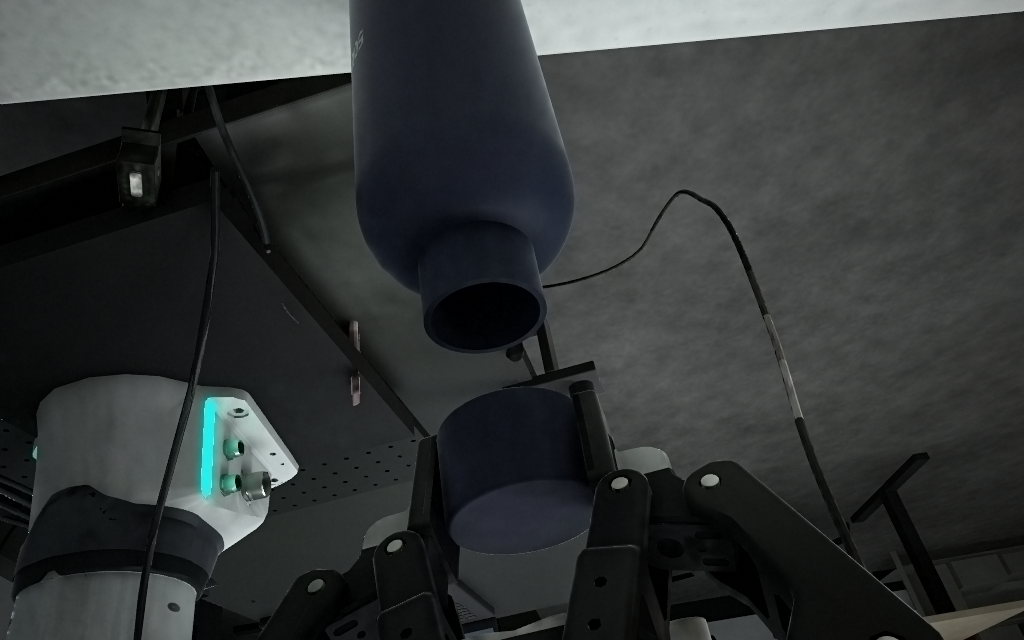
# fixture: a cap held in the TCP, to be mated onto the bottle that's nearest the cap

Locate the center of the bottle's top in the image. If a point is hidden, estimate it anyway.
[485, 318]
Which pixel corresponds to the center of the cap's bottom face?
[510, 429]
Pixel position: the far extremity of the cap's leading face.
[516, 466]
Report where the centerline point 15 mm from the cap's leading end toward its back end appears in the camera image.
[519, 476]
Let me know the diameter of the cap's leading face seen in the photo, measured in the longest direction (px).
149
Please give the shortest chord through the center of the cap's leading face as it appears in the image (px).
80
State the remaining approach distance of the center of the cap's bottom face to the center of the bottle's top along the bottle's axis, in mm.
29.7 mm
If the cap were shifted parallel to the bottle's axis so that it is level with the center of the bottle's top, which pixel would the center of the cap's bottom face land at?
[495, 344]
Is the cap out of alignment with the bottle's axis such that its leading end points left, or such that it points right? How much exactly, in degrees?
1 degree left
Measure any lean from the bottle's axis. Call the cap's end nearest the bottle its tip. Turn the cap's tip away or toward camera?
toward
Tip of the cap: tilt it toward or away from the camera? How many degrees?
Toward, 5°
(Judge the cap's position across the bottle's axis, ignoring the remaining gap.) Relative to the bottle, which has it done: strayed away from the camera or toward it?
away
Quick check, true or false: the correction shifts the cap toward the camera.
True
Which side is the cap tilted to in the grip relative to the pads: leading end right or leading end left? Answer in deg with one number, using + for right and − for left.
-1
